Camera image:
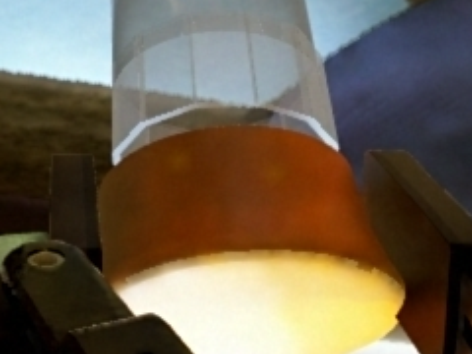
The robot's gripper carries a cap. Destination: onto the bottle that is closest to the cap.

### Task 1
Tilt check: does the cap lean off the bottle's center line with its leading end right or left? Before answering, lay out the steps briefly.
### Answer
Leading end at [223, 192]
20 mm back along its center line: [238, 300]
If it were straight, that would be at [233, 299]
The difference has a component of 4.7 px right
At about 6.15 px/mm, that's 4.7 / 6.15 = 0.8 mm
Its tail end leans asin(0.8 / 20) = 2° that way, so its leading end points left
So: Left

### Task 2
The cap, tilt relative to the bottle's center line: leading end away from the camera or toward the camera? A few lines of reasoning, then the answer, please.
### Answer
If it were straight, the cap would be seen about 60° from end-on
It's seen about 62° from end-on
Its tail end leans 62 - 60 = 2° away from the camera, so its leading end points toward the camera
So: Toward
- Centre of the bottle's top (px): [223, 165]
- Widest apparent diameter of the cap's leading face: 255 px
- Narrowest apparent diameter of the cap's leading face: 123 px
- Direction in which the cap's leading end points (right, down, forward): [0.00, -0.78, 0.63]
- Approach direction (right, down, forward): [0.04, -0.76, 0.64]
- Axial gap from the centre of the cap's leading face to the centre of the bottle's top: 5.6 mm
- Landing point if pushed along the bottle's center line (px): [221, 165]
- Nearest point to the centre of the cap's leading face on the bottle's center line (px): [225, 192]
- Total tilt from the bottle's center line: 3 degrees
